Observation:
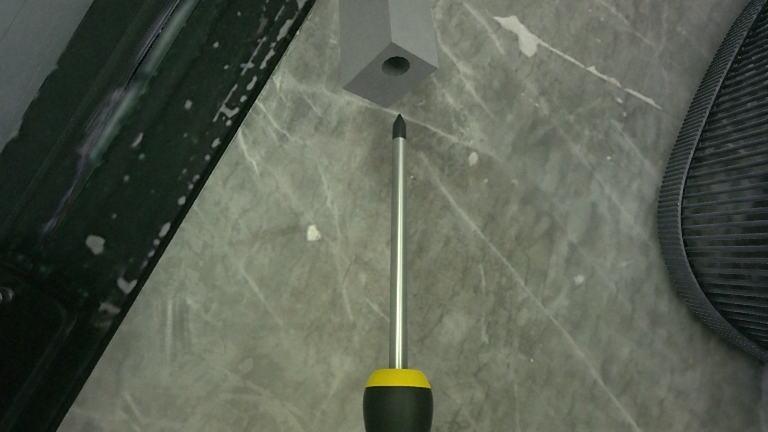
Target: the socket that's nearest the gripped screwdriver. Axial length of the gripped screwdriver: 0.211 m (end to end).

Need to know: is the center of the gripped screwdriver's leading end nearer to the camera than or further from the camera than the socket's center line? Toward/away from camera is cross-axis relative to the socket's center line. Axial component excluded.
Further
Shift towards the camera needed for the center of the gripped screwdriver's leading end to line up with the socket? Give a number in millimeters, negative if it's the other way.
+6.7
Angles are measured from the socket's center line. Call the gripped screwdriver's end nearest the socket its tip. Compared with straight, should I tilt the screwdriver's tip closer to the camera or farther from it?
Closer to the camera.
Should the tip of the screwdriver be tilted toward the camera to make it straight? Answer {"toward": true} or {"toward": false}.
{"toward": true}
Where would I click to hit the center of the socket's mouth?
(395,66)
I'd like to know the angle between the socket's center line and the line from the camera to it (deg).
49
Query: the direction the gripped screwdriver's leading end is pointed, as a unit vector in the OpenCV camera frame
[0.02, -0.90, 0.44]
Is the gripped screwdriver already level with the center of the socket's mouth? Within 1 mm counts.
No
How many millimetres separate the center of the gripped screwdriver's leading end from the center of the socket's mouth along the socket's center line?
19.2 mm
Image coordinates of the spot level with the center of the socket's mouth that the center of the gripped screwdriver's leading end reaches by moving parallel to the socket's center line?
(396,77)
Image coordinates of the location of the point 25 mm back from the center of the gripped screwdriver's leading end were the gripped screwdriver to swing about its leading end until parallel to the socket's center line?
(404,167)
